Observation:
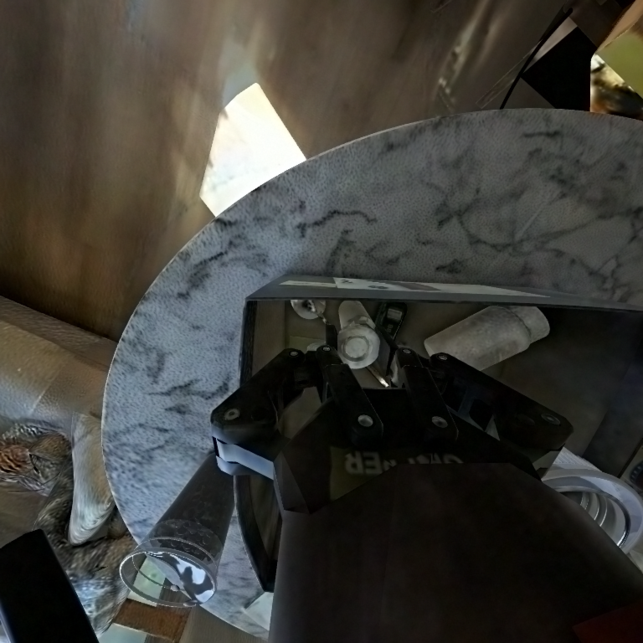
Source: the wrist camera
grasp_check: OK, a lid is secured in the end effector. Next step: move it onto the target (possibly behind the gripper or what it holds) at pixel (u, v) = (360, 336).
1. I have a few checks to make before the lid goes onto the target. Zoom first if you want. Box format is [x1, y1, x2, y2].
[310, 280, 410, 380]
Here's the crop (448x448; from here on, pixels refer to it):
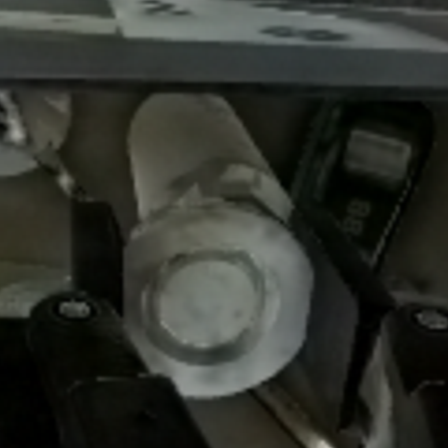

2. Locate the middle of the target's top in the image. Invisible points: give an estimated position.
x=228, y=255

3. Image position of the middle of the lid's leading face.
x=197, y=272

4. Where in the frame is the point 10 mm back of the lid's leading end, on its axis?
x=207, y=300

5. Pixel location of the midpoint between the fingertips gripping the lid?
x=192, y=251

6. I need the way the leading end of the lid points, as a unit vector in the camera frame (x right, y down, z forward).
[-0.01, -0.38, 0.93]

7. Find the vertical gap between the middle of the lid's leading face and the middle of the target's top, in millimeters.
2 mm

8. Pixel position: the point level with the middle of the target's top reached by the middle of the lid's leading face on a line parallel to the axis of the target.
x=196, y=268

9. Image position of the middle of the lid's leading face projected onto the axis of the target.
x=229, y=258

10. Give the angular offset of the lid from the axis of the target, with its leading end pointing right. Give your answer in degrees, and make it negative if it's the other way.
-1.0

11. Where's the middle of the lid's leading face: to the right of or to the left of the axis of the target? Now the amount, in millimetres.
Left, 6 mm

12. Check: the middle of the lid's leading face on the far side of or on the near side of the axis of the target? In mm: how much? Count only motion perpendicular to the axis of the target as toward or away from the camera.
Far side, 1 mm

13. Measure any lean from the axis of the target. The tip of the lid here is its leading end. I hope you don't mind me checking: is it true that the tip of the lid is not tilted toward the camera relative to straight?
No

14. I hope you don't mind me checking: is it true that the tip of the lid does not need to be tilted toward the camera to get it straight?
Yes
